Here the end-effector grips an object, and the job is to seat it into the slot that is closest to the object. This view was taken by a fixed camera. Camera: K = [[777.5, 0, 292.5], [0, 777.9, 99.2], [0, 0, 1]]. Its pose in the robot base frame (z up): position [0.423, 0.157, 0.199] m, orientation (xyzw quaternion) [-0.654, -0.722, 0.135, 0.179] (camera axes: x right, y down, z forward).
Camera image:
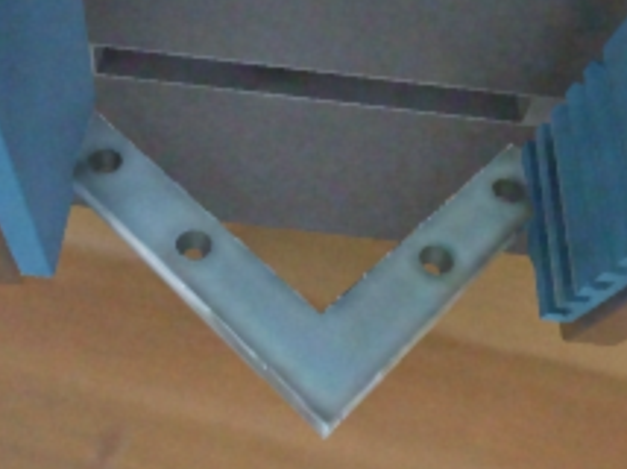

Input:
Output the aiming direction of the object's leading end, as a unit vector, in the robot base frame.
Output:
[-0.93, -0.07, -0.37]
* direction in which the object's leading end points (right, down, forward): [-0.03, -0.68, 0.73]
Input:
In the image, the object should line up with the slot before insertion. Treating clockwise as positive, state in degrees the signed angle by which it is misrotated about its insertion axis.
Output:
+2°
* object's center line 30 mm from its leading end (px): x=322, y=376
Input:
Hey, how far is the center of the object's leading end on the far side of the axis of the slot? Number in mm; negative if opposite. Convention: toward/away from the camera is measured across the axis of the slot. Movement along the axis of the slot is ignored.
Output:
+0.2
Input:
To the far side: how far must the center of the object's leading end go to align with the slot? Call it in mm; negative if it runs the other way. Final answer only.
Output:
-0.2
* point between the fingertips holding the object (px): x=307, y=208
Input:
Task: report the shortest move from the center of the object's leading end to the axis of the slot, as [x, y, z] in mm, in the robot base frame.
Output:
[-0.1, 0.2, 0.2]
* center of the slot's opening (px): x=312, y=85
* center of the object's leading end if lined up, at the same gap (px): x=310, y=130
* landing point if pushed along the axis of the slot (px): x=310, y=86
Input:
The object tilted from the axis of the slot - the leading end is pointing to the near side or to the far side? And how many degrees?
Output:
near side, 1 deg
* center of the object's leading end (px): x=308, y=131
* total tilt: 5 deg
